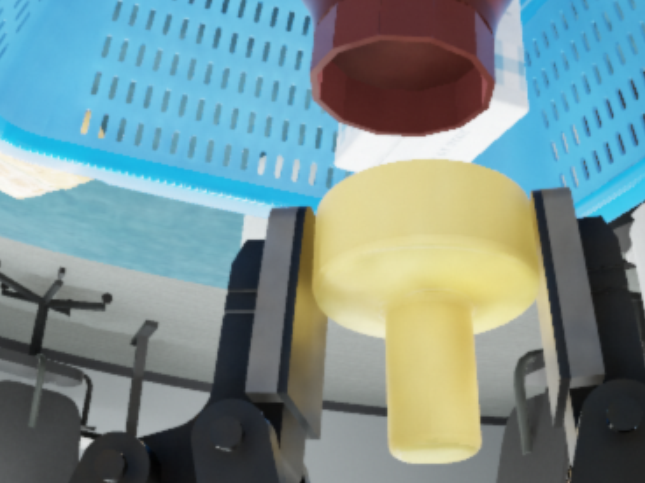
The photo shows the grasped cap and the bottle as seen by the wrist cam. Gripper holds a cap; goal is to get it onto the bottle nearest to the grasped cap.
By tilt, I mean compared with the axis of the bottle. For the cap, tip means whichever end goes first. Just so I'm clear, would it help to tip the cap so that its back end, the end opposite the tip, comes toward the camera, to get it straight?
No
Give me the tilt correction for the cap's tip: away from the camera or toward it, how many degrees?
Toward the camera, 8.4°
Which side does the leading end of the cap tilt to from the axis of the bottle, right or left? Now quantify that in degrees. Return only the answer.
left, 2.8°
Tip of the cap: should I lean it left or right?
Right.
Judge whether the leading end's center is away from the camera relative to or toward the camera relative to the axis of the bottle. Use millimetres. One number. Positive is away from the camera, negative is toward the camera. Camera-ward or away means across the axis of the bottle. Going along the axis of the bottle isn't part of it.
+13.5
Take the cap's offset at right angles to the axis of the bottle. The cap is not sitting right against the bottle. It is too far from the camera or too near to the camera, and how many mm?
Too far from the camera, by 13.5 mm.
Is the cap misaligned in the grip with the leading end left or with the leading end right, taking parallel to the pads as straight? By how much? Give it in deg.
left, 0.8°
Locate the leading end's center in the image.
[424, 220]
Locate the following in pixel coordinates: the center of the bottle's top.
[401, 91]
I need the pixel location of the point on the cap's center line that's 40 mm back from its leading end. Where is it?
[434, 428]
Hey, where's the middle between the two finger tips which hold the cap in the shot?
[425, 251]
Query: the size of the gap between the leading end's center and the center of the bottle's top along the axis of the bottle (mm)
20.1 mm
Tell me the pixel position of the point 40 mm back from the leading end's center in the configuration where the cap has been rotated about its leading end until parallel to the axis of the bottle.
[420, 434]
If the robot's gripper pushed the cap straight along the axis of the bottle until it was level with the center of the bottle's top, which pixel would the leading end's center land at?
[425, 128]
